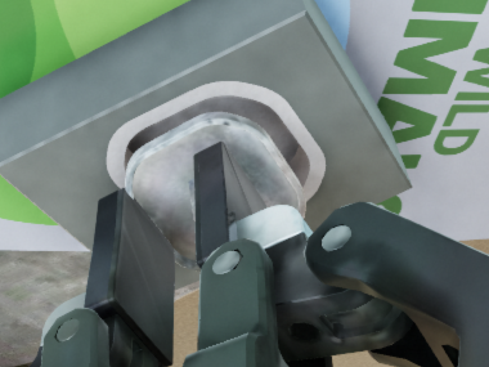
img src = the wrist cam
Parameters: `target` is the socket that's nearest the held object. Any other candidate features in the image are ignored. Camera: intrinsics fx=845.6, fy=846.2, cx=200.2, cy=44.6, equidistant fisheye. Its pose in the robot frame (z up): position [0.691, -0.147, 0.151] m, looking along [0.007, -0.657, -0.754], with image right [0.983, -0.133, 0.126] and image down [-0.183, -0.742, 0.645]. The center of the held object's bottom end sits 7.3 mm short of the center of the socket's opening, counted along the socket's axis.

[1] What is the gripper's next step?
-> Tilt the held object's tail end 14° away from the camera, pivoting on its leading end. Shift the held object 1.7 mm right. Then slide it straight in.

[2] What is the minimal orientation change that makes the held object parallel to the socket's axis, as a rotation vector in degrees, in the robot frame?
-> [14, 0, 0]

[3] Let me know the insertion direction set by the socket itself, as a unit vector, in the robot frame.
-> [0.00, 0.00, -1.00]

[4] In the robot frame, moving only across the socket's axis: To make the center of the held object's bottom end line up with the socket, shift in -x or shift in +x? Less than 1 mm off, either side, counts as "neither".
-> +x

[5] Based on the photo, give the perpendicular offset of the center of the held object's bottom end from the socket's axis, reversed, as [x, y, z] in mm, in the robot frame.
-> [1.7, -0.5, 0.0]

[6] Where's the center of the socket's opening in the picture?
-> (219, 168)

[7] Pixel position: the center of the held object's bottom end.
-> (216, 192)

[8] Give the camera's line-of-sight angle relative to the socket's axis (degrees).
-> 49

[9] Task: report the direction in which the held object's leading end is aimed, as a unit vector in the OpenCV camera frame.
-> [-0.08, -0.44, 0.89]

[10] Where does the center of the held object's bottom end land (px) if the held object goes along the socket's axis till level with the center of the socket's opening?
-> (211, 167)

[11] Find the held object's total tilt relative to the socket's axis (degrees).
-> 14
